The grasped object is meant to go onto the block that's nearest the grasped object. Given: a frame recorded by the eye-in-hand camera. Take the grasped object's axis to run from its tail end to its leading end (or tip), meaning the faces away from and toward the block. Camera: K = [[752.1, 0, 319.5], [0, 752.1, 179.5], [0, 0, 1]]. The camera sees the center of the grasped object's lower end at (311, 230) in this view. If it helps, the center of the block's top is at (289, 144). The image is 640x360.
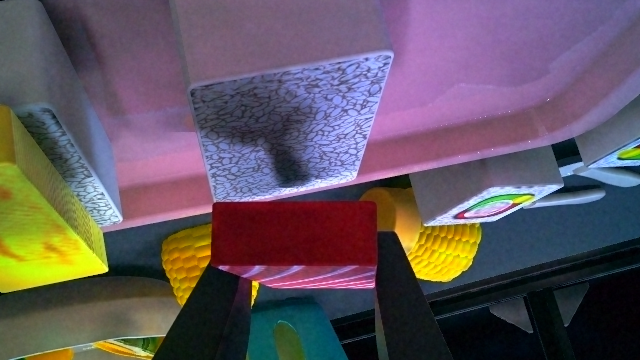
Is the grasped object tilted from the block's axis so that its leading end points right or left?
Right

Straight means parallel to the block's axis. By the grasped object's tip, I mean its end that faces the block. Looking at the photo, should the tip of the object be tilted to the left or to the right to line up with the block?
To the left.

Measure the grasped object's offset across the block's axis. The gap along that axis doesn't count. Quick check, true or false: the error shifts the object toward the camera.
True

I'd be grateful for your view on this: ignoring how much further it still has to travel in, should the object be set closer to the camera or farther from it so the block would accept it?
farther

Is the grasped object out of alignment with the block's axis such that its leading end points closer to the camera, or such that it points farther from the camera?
Closer

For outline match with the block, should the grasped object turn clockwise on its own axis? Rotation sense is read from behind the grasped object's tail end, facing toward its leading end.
Yes

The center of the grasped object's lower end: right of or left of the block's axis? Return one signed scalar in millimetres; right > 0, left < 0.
0.5

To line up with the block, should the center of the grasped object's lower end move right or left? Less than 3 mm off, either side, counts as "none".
none

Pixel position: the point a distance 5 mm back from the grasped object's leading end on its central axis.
(311, 255)

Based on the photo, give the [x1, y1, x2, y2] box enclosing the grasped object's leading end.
[208, 200, 377, 248]

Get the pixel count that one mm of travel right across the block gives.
4.7

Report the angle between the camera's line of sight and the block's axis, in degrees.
69 degrees

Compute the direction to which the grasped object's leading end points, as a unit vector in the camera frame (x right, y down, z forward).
[0.01, -0.98, 0.18]

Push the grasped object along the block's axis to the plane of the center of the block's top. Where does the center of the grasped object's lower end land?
(289, 136)
